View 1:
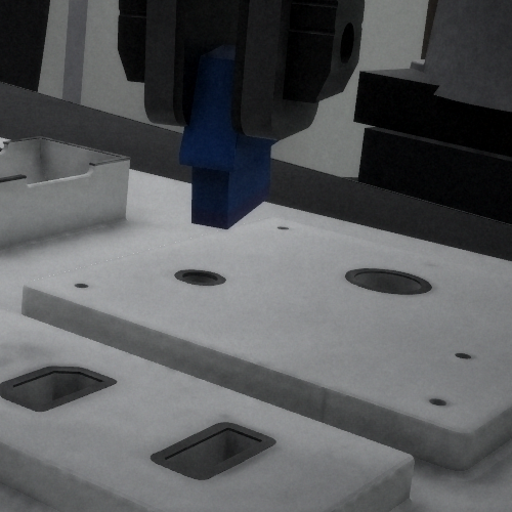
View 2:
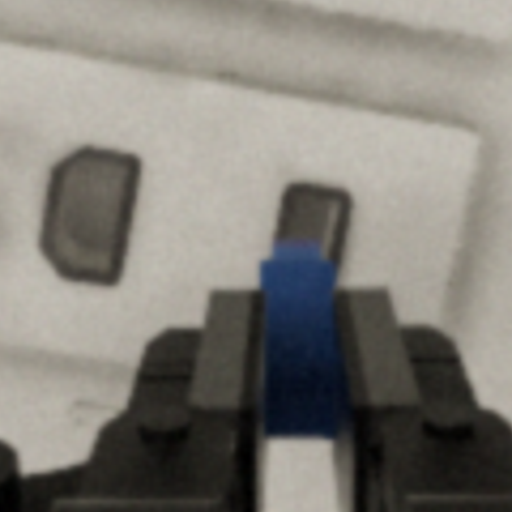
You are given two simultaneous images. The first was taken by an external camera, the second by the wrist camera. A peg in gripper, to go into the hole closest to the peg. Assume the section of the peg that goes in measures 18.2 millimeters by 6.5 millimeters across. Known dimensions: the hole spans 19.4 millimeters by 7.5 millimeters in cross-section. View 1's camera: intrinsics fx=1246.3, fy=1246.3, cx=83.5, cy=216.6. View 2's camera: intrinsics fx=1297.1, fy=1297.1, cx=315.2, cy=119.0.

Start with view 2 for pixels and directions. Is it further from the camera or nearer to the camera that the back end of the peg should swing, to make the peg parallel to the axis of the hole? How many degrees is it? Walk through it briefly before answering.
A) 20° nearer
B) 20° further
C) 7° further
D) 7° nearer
If it were straight, the peg would be seen about 19° from end-on
It's seen about 26° from end-on
Its back end leans 26 - 19 = 7° further from the camera, so its leading end points nearer to the camera
So: D
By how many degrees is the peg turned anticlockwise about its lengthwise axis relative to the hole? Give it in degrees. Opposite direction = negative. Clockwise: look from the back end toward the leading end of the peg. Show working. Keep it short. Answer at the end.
Across its leading end, its midline runs from x=272, y=301 to x=319, y=300
Matched to the hole, that would run from x=272, y=296 to x=319, y=305
So it's rolled about 11° anticlockwise
So: 11
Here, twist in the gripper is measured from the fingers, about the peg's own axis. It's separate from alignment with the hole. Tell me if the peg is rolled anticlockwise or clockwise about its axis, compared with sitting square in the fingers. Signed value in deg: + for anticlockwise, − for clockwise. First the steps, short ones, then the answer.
Across its leading end, its midline runs from x=272, y=301 to x=319, y=300
Square in the fingers, that would run from x=272, y=301 to x=319, y=300
So it's rolled about 0°
So: 0
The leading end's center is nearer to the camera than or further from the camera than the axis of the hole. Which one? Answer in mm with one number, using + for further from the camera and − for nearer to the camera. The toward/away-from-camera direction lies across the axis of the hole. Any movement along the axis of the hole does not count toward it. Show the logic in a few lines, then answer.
View 2: leading end at x=296, y=301, hole at x=306, y=253
View 1: leading end at x=231, y=209, hole at x=214, y=449
Let g be the gap along the axis, d the offset away from view 2's camera, and s the offset to the right in view 2
s ≈ -2.6 mm
In view 2 it looks 6.0 mm out along the axis: 0.29 g + 0.96 d + 0.02 s = 6.0
In view 1 it looks 39.3 mm out along the axis: 0.91 g - 0.4 d - 0.09 s = 39.3
Solving: g = 40.3 mm, d = -5.9 mm
So: -5.9
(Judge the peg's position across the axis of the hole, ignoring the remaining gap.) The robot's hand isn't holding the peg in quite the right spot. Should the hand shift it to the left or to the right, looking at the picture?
It should shift it to the right.
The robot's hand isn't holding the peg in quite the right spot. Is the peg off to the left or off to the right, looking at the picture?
It's off to the left.
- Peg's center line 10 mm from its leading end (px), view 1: x=233, y=152
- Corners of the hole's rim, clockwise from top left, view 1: x=162, y=458, x=228, y=426, x=263, y=440, x=199, y=474
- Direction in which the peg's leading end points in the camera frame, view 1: [0.02, 0.94, 0.34]
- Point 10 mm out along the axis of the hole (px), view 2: x=309, y=271
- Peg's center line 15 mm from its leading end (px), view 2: x=297, y=354
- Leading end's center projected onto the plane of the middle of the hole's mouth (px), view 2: x=286, y=222
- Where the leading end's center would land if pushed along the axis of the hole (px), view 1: x=208, y=433
